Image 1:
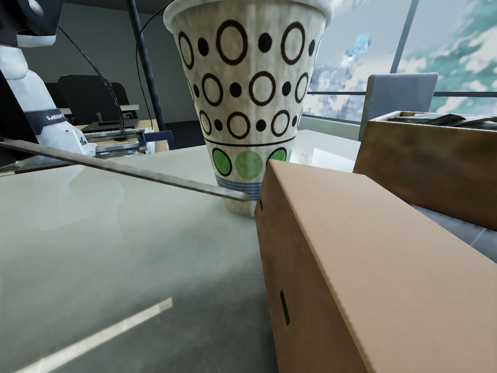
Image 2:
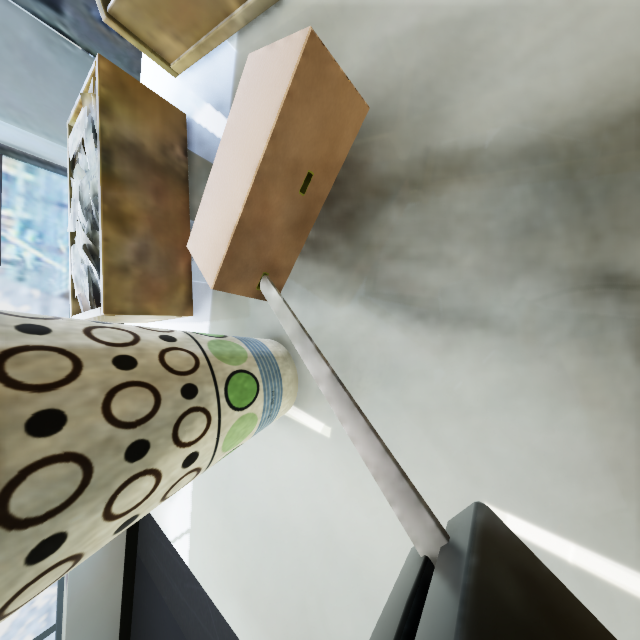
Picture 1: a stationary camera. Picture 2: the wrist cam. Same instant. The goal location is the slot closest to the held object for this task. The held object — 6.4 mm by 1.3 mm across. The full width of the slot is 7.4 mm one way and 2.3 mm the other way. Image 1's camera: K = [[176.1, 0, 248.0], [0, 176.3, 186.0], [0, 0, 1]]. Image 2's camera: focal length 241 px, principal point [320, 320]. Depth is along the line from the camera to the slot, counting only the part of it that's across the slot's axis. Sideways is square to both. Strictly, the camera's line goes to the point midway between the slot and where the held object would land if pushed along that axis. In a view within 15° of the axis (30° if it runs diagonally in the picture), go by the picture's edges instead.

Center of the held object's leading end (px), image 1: [249, 198]
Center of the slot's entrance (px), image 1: [261, 204]
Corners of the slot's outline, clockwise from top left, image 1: [260, 197], [263, 207], [261, 212], [259, 202]
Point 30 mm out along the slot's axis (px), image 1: [191, 195]
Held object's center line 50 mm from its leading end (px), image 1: [121, 168]
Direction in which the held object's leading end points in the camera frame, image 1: [0.96, 0.23, 0.13]
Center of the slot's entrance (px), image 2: [262, 281]
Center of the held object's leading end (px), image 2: [262, 279]
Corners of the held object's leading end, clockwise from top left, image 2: [263, 273], [266, 274], [261, 286], [258, 285]
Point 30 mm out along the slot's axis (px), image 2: [296, 319]
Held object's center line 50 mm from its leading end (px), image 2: [322, 372]
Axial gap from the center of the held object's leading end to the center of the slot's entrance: 6.3 mm
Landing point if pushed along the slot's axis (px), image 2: [256, 273]
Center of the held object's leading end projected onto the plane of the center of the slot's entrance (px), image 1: [264, 200]
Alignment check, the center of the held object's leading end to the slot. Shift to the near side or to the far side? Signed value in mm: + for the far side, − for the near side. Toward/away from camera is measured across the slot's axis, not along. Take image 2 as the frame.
+4.9
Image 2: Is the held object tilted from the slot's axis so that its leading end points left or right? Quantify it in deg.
Right, 5°
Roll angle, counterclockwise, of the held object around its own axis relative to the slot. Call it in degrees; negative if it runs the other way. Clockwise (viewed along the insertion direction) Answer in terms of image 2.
+5
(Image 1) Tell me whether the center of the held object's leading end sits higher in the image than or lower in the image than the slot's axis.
Higher
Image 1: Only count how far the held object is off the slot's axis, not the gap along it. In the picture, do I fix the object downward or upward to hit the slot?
Fix it downward in the picture.
